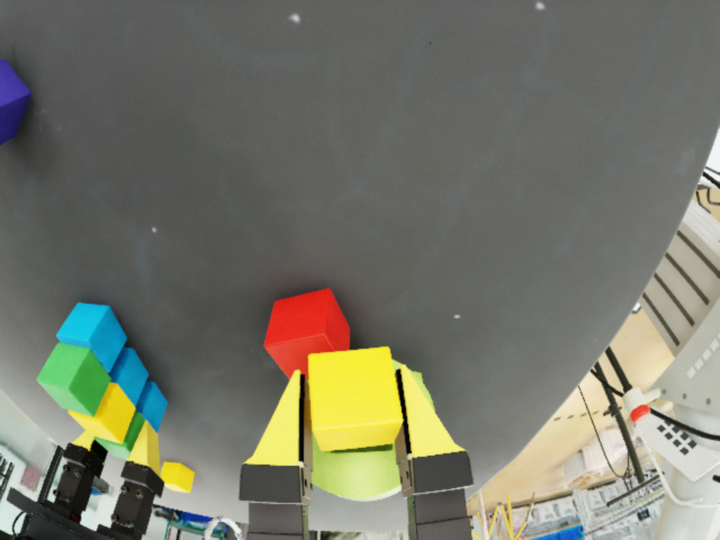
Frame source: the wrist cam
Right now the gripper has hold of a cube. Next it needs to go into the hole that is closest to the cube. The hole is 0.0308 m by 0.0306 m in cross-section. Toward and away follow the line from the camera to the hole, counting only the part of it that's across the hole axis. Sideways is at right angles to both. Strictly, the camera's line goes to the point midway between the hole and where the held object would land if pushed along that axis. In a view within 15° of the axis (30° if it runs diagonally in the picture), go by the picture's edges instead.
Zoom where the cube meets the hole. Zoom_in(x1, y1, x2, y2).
zoom_in(280, 360, 410, 490)
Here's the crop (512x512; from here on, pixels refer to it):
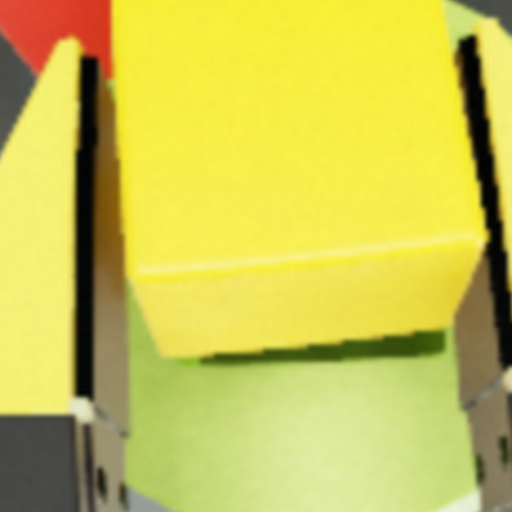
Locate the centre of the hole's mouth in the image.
(305,238)
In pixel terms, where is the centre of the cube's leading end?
(291,214)
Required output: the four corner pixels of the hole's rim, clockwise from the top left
(178,126), (430,112), (446,355), (174,365)
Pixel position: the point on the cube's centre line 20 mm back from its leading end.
(290,146)
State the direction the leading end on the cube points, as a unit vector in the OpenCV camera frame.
[-0.01, 0.68, 0.74]
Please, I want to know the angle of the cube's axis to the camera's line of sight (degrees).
19
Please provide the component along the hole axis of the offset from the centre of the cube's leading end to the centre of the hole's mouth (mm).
17.2
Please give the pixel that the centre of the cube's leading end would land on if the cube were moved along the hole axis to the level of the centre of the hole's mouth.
(308,255)
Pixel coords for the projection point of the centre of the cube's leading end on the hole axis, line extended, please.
(288,195)
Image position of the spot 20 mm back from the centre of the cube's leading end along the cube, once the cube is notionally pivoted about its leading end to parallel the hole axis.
(266,153)
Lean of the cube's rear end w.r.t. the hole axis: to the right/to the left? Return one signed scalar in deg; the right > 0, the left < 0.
7
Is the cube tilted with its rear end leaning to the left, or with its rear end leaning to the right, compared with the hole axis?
right
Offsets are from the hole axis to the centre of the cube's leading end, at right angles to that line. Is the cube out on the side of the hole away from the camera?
No
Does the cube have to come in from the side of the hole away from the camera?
No
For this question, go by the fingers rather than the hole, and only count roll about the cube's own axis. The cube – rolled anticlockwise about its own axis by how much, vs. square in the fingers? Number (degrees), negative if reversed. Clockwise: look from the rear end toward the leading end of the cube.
6
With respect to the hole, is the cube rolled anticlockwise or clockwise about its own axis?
anticlockwise
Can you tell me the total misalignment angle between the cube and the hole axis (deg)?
7
